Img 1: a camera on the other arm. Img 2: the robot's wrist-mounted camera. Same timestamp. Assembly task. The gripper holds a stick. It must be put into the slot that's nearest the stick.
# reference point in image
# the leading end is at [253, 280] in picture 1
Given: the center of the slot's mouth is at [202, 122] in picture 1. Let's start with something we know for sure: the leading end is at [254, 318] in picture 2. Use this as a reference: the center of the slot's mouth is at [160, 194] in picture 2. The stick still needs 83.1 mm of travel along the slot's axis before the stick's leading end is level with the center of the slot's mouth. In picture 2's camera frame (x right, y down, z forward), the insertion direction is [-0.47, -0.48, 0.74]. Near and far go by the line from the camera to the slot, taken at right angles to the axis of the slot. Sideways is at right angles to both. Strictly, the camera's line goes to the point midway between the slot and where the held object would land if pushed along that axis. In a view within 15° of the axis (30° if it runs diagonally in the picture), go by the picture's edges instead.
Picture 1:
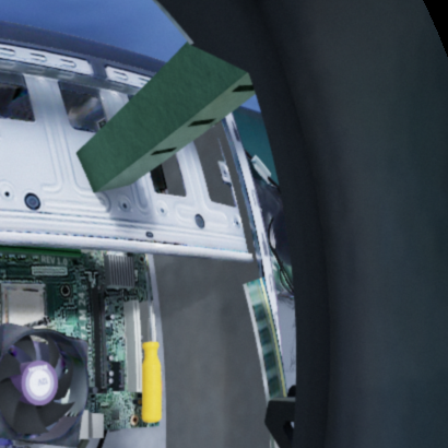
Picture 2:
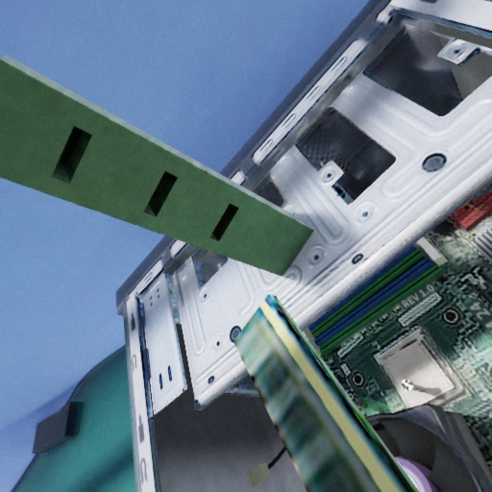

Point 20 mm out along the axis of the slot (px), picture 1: [218, 158]
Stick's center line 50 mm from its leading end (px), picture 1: [274, 378]
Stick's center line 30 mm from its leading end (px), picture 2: [317, 422]
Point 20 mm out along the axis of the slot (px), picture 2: [174, 212]
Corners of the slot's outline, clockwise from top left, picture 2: [165, 171], [177, 177], [156, 217], [143, 212]
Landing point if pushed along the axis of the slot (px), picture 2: [165, 202]
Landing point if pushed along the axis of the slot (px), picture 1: [195, 125]
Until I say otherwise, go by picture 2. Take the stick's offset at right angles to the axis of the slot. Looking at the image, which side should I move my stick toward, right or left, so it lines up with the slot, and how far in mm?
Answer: Left, 1.8 mm
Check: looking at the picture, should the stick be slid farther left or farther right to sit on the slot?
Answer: Farther left
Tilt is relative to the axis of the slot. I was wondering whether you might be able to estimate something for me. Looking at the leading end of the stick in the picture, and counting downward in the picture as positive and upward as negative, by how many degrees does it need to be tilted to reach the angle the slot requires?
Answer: +2°
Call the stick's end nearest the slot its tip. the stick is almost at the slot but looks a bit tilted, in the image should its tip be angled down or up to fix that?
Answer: its tip should be angled down.
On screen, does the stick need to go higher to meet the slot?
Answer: Yes
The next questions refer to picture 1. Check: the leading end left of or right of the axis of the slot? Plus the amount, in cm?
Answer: Left, 0.43 cm
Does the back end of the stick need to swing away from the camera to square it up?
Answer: Yes
